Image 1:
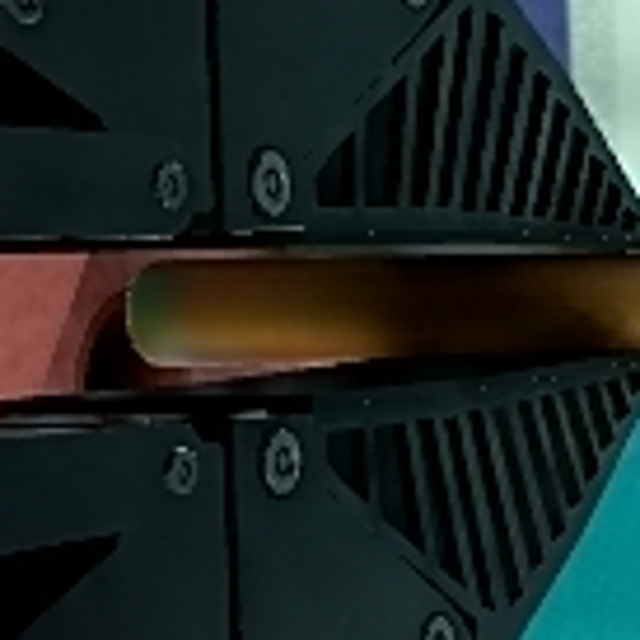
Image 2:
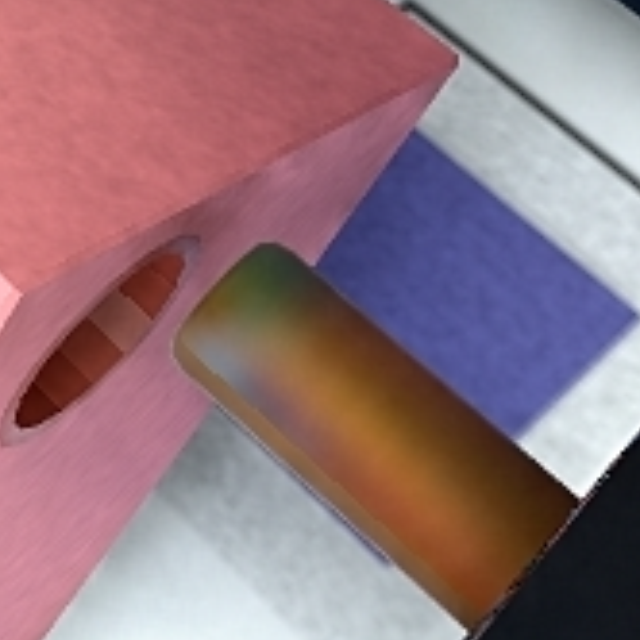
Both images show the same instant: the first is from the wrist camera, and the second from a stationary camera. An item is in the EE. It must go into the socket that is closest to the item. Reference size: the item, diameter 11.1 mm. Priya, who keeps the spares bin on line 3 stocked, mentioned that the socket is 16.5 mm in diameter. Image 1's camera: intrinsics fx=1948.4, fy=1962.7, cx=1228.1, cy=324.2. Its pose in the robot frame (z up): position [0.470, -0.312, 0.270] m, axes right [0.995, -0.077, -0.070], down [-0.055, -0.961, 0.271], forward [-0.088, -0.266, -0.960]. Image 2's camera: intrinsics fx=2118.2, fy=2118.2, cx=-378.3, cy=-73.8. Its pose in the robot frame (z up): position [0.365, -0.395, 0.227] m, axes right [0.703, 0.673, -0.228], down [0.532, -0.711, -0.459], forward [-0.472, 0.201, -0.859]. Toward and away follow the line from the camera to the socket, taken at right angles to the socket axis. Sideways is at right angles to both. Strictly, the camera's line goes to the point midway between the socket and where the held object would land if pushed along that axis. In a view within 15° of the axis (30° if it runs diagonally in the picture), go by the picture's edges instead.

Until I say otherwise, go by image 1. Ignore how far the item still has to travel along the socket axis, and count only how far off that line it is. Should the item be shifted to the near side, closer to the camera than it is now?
No
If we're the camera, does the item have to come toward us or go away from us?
away from us
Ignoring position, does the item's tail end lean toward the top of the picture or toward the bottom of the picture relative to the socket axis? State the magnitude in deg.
Up, 4°
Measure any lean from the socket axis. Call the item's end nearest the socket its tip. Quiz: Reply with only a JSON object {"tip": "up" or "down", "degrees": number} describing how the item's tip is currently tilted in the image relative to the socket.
{"tip": "down", "degrees": 4}
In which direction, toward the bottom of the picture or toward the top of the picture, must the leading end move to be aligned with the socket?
Down
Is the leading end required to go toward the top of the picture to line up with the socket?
No
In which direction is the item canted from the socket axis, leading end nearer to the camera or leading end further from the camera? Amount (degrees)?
Nearer, 6°
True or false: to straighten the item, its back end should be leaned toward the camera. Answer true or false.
true
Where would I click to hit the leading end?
x=146, y=313
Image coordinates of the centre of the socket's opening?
x=135, y=379
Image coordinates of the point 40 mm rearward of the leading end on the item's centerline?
x=533, y=304
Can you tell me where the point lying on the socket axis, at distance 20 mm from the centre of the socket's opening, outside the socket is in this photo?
x=316, y=388
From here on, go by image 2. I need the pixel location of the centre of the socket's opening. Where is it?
x=100, y=341
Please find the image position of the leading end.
x=213, y=290
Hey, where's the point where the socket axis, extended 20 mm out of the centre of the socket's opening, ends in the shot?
x=328, y=558
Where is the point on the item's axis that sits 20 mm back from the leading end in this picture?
x=453, y=504
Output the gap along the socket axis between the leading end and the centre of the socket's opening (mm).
3 mm
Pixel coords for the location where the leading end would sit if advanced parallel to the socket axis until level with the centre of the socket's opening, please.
x=179, y=259
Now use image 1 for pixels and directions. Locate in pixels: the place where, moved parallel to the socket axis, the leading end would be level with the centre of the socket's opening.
x=118, y=312
